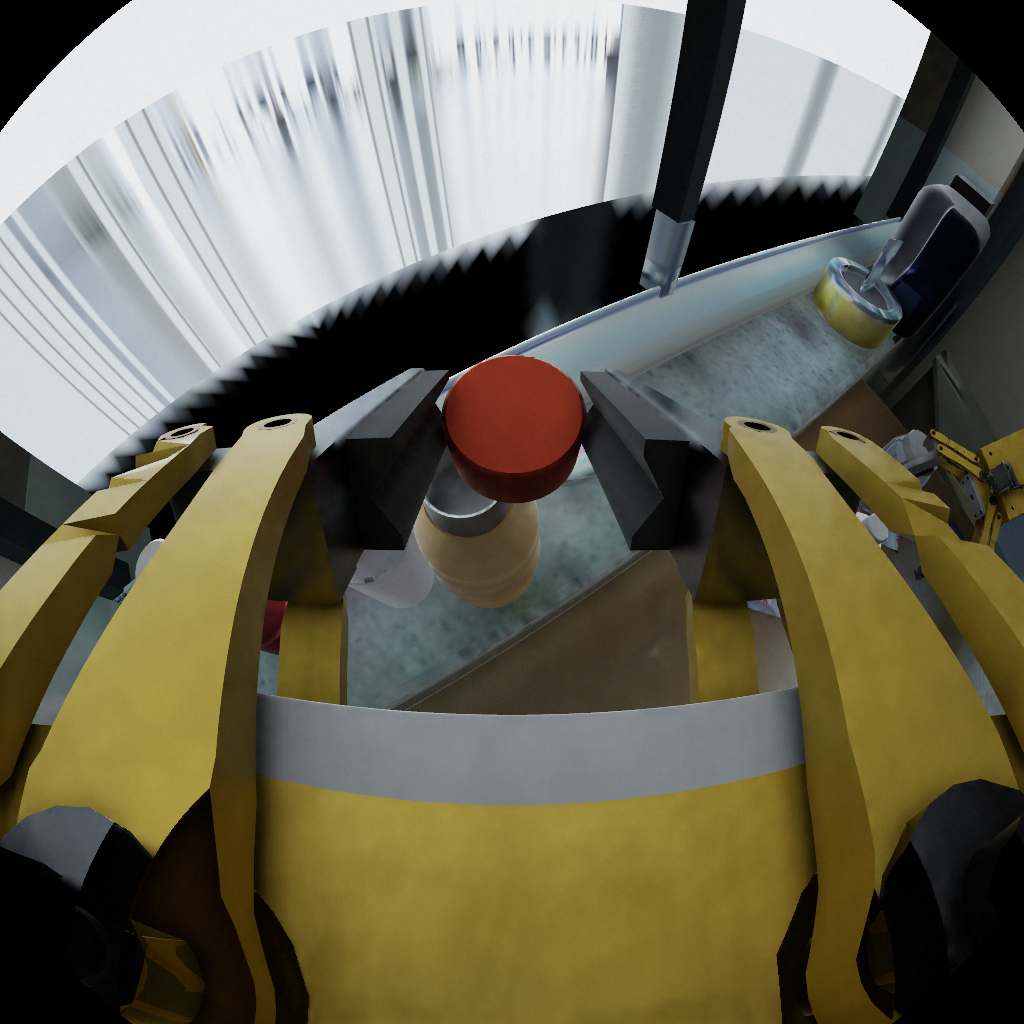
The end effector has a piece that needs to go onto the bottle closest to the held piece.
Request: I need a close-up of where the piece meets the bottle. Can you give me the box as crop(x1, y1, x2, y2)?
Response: crop(330, 320, 640, 630)
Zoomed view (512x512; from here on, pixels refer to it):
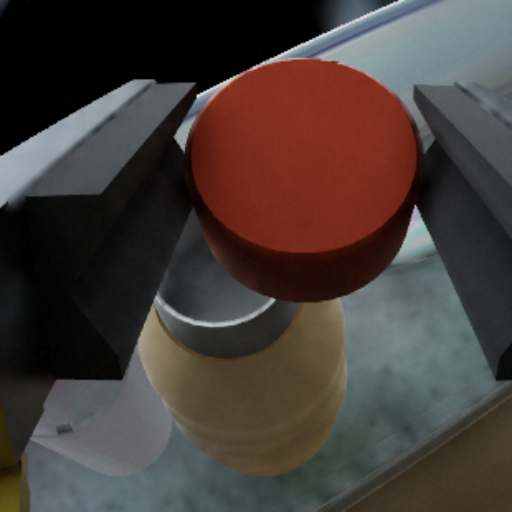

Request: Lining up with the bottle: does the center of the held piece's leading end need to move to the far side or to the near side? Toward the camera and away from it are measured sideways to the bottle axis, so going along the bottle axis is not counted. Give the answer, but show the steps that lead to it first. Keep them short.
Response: Lower end at (305, 202), bottle at (219, 256)
Gap along the axis ≈ 27.8 mm
Pushed straight on, it lands at (307, 267)
Its miss has a component of 24.8 px to the near side
Scale that way ≈ 3.98 px/mm
Offset = 24.8 / 3.98 = 6.2 mm
=> far side

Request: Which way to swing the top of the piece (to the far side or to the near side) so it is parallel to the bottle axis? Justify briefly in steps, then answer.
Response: Lower end at (305, 202)
20 mm back along its center line: (303, 148)
If it were straight, that would be at (302, 139)
The difference has a component of 9.1 px to the near side
At about 4.92 px/mm, that's 9.1 / 4.92 = 1.8 mm
Its top leans asin(1.8 / 20) = 5° that way, so its lower end points to the far side
=> far side
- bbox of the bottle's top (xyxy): [141, 189, 298, 330]
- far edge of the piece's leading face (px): (288, 114)
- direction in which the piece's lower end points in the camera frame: [0.02, 0.29, 0.96]
